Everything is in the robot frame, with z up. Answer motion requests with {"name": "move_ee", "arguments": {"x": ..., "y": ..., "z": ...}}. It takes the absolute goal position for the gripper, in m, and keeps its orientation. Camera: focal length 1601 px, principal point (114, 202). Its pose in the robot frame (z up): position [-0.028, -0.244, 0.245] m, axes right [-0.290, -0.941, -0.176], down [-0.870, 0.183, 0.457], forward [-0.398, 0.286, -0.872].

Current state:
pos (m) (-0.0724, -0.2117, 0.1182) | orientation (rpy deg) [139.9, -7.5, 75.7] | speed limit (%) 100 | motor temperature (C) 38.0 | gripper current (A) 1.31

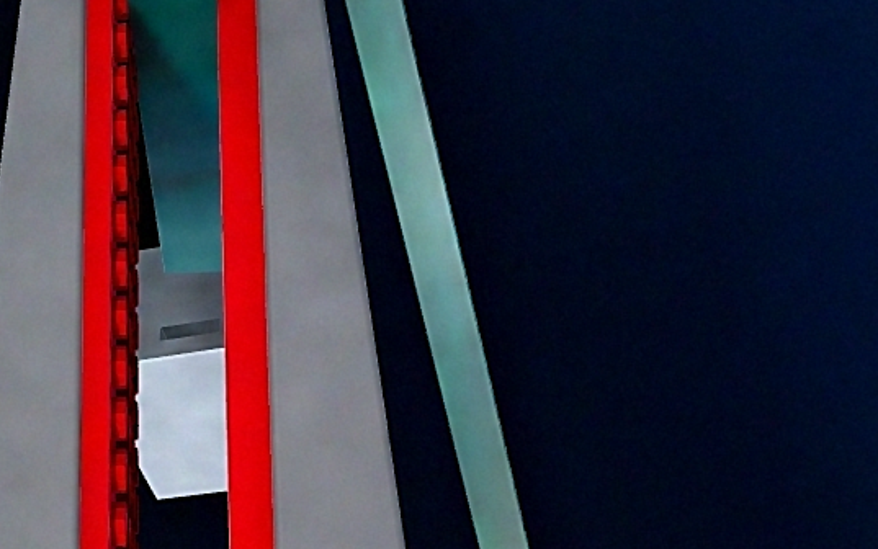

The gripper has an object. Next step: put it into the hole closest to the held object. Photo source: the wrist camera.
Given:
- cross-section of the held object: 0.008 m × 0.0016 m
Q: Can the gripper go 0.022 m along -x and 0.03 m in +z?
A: {"name": "move_ee", "arguments": {"x": -0.0944, "y": -0.2117, "z": 0.1482}}

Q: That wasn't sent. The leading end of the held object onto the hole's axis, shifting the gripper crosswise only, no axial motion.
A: {"name": "move_ee", "arguments": {"x": -0.0723, "y": -0.2071, "z": 0.1180}}
